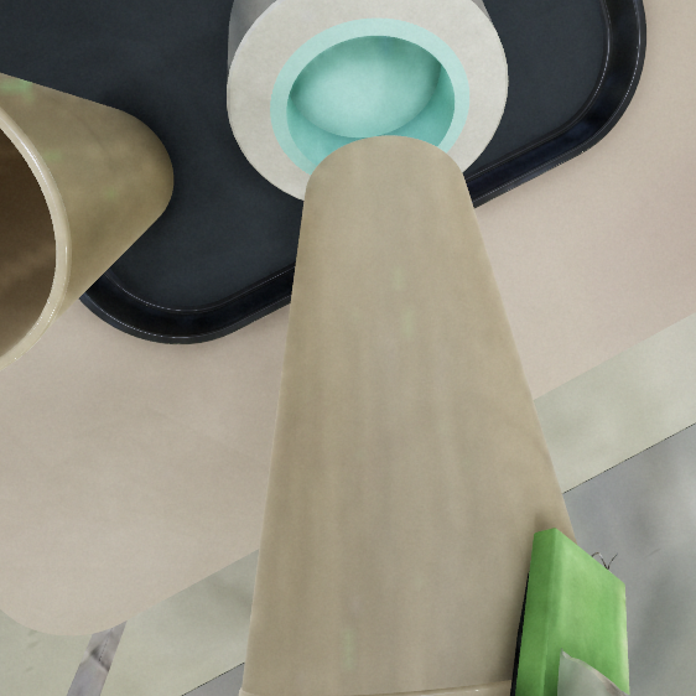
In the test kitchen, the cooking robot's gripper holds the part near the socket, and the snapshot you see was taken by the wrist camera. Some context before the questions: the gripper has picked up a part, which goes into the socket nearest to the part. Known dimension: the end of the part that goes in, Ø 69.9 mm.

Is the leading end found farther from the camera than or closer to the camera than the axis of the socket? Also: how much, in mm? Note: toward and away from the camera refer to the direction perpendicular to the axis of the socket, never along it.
farther, 14 mm
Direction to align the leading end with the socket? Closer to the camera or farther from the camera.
closer
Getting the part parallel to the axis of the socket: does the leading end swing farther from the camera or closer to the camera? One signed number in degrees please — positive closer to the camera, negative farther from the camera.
1
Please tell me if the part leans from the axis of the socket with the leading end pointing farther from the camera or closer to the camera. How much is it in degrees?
farther, 1°
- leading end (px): [386, 195]
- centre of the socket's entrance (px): [372, 117]
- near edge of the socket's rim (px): [356, 37]
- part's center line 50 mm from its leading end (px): [394, 296]
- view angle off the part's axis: 46°
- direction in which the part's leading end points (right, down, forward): [-0.07, -0.84, 0.54]
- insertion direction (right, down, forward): [-0.16, -0.84, 0.52]
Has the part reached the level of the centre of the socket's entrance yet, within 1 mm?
no
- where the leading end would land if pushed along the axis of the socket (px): [375, 142]
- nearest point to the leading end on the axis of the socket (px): [383, 171]
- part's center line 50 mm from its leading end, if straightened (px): [405, 296]
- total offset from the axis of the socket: 14 mm
